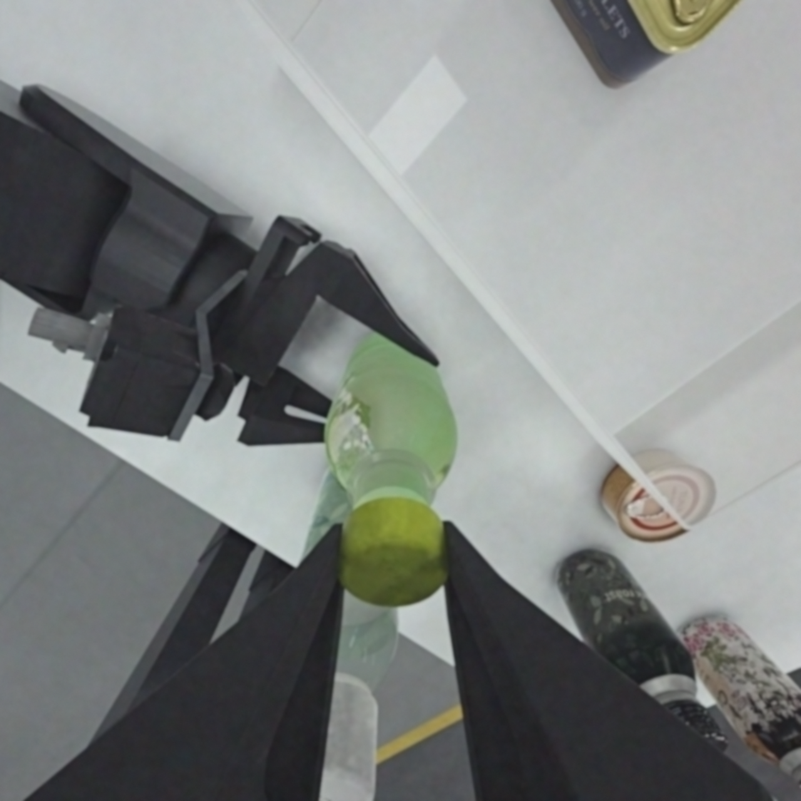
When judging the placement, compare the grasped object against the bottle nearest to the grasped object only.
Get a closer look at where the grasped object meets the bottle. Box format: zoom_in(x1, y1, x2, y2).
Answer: zoom_in(310, 460, 460, 610)
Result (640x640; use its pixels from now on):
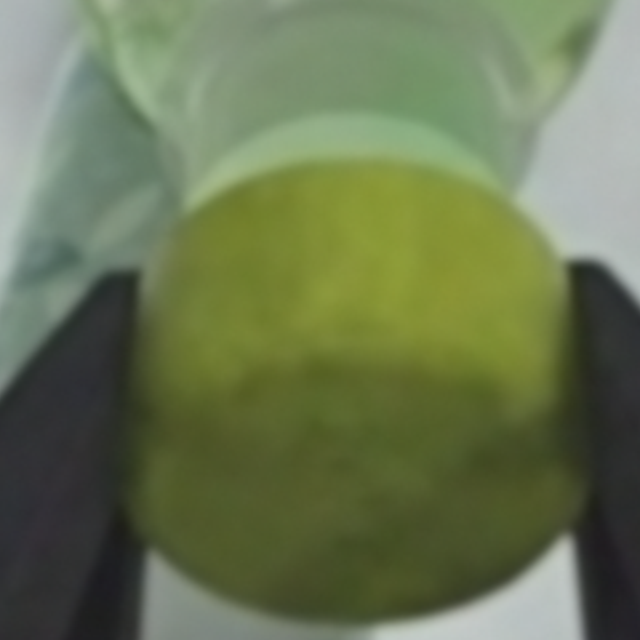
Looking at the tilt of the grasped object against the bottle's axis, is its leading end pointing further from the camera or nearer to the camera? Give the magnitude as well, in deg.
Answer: Nearer, 5.9°
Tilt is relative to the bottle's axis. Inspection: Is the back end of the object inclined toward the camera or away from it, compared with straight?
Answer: The back end is inclined 5.9° away from the camera.
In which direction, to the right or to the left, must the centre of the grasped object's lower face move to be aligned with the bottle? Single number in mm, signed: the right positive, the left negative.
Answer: -0.3
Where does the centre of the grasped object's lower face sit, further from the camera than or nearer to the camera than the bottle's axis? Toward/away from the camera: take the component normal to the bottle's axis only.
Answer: Nearer
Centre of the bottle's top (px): [350, 253]
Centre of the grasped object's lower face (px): [355, 317]
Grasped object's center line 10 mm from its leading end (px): [355, 445]
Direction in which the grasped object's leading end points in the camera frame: [-0.02, -0.49, 0.87]
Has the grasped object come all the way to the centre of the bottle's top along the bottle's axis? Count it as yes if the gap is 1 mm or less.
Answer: No
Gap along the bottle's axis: 8.2 mm
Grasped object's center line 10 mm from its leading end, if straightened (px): [357, 433]
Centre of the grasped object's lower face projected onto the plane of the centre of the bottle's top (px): [354, 235]
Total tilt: 6.0°
